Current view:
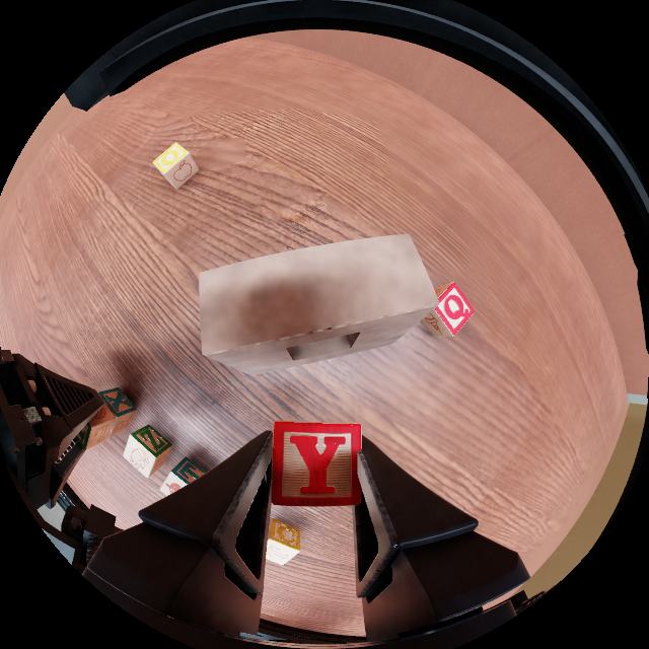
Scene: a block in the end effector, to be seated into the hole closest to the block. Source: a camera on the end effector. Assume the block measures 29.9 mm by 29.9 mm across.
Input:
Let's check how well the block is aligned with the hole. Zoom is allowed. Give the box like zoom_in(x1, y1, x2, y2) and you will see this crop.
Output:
zoom_in(100, 280, 390, 570)
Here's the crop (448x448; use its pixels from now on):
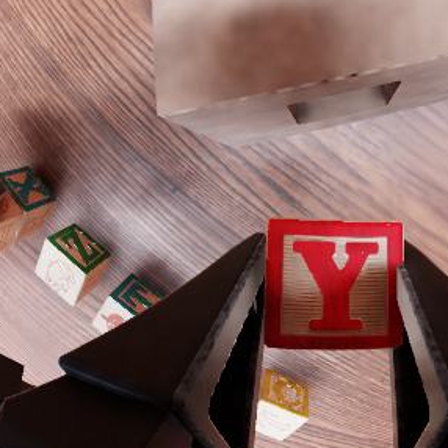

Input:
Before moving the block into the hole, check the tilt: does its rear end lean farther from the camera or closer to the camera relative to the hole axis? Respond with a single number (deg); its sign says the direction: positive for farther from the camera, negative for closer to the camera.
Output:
-8

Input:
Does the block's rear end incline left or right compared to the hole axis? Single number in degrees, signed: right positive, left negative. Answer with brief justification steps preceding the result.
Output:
Leading end at (331,221)
20 mm back along its center line: (330,298)
If it were straight, that would be at (349,294)
The difference has a component of 18.9 px left
At about 3.99 px/mm, that's 18.9 / 3.99 = 4.7 mm
Its rear end leans asin(4.7 / 20) = 14° that way, so its leading end points right
Answer: -14

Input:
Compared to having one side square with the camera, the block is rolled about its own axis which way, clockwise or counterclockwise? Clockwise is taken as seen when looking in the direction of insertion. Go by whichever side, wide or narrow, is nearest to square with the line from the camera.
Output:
Clockwise

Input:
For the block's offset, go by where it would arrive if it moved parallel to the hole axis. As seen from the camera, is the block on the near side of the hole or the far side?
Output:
near

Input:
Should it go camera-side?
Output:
No.

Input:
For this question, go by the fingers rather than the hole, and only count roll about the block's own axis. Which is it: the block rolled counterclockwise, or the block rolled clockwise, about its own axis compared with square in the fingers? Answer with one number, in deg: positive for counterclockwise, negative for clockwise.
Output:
-5

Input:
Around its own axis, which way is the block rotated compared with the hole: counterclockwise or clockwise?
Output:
Clockwise

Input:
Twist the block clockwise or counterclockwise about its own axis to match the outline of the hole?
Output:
Counterclockwise

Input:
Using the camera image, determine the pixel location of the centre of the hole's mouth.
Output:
(343,105)

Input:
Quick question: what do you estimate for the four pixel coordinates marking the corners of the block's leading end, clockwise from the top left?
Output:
(266,215), (404,219), (379,224), (277,221)

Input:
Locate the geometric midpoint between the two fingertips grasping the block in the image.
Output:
(331,271)

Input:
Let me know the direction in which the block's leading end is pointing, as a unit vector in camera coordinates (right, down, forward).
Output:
[0.01, -0.90, 0.44]

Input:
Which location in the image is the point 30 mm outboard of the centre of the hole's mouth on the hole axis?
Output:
(367,205)

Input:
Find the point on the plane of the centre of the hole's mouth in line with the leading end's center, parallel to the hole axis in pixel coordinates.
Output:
(305,104)
